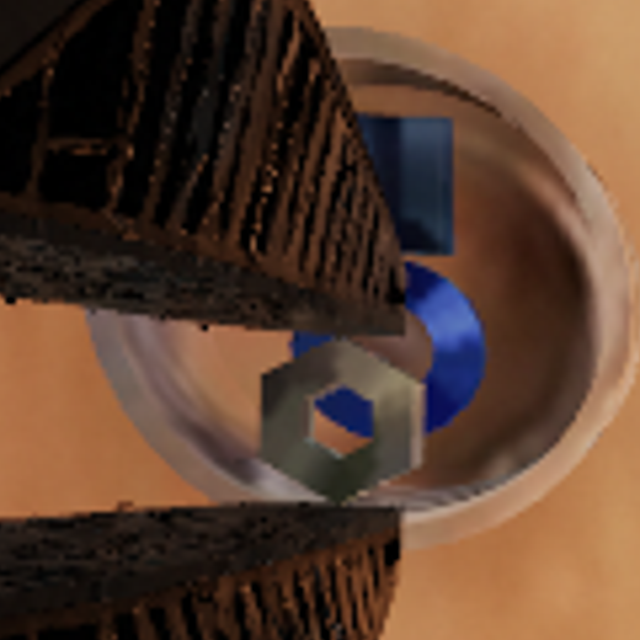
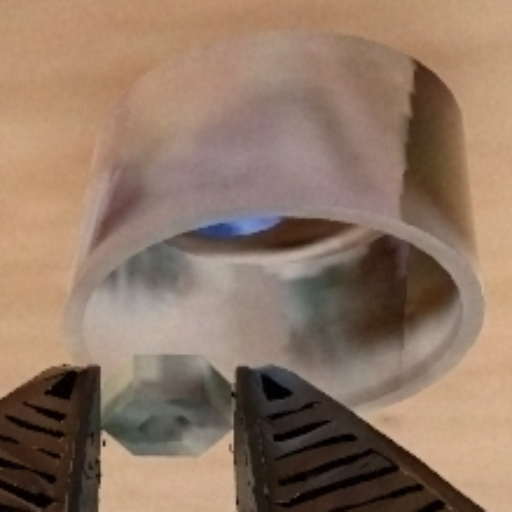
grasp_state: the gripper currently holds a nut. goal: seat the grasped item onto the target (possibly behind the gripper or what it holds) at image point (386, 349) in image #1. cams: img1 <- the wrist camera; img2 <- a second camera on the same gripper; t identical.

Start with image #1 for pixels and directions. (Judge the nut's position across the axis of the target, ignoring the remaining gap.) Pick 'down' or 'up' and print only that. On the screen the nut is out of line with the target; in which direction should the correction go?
up
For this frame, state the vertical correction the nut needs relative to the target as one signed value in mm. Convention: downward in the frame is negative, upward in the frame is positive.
+6.1 mm
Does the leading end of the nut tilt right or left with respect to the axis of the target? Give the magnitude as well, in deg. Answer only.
right, 1°
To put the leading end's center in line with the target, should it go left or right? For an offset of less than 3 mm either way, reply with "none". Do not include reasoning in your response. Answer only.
none
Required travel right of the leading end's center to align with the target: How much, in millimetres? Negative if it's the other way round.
-0.5
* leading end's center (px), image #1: [349, 420]
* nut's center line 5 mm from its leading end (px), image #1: [336, 420]
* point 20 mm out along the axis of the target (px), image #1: [346, 343]
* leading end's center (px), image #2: [167, 384]
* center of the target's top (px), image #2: [225, 193]
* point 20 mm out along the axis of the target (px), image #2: [228, 355]
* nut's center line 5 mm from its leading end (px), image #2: [167, 428]
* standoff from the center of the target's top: 23.0 mm
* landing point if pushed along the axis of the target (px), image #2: [167, 197]
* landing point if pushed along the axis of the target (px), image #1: [394, 419]
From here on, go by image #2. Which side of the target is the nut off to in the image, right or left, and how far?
Left, 6.1 mm
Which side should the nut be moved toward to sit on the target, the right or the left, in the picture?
right
